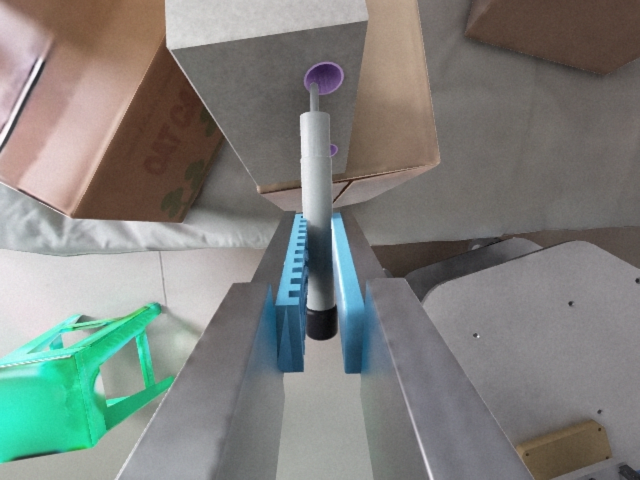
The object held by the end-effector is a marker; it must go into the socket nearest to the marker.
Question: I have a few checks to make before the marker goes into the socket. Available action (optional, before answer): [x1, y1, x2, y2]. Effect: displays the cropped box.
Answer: [230, 30, 410, 210]
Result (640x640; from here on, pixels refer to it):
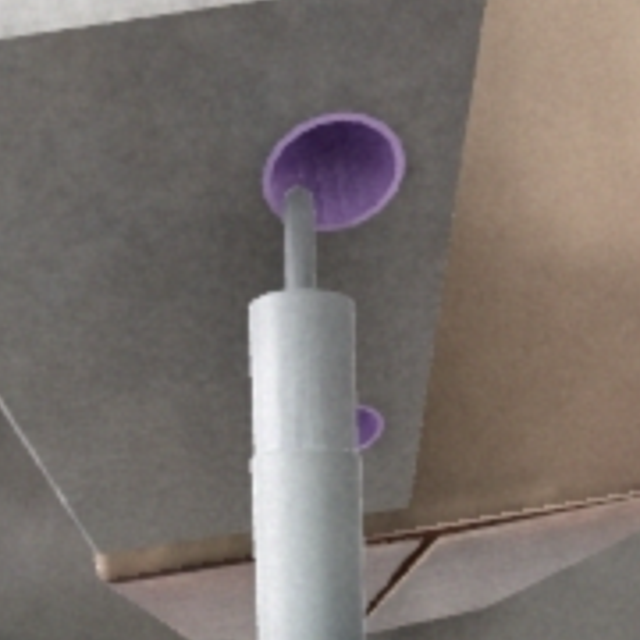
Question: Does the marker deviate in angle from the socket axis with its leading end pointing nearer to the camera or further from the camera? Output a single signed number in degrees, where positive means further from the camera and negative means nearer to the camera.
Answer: -20
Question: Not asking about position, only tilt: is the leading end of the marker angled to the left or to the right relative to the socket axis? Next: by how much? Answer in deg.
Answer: 9° right
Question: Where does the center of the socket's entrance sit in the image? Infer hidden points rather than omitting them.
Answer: [333, 176]
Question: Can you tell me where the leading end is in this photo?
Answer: [298, 186]
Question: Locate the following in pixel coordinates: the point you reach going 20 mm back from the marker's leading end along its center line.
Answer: [306, 434]
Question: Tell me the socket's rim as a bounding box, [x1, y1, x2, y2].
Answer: [270, 120, 396, 225]
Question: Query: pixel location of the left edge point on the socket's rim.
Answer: [271, 191]
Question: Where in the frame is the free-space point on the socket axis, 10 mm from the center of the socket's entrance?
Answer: [352, 280]
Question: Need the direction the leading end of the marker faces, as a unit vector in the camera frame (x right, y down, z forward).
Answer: [-0.03, -0.99, -0.15]
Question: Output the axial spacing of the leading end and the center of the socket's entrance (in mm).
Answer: 0.2
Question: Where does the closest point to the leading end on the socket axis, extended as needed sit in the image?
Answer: [333, 178]
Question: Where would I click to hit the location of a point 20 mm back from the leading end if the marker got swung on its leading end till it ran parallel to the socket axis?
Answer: [334, 399]
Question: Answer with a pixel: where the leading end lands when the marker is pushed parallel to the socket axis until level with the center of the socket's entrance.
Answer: [297, 185]
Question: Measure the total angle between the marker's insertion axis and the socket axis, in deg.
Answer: 21
